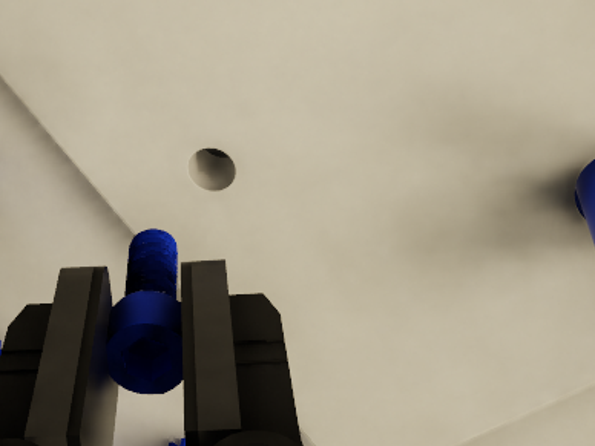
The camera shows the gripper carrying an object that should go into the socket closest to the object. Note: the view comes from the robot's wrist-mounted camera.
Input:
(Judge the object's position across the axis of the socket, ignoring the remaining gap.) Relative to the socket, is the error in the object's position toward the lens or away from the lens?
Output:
Away from the lens
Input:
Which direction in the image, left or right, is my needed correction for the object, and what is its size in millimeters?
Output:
Right, 5 mm
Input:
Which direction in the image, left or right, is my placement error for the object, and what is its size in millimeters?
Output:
Left, 5 mm
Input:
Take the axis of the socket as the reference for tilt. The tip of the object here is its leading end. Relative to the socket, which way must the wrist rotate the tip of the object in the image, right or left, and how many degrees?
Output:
Right, 9.7 degrees
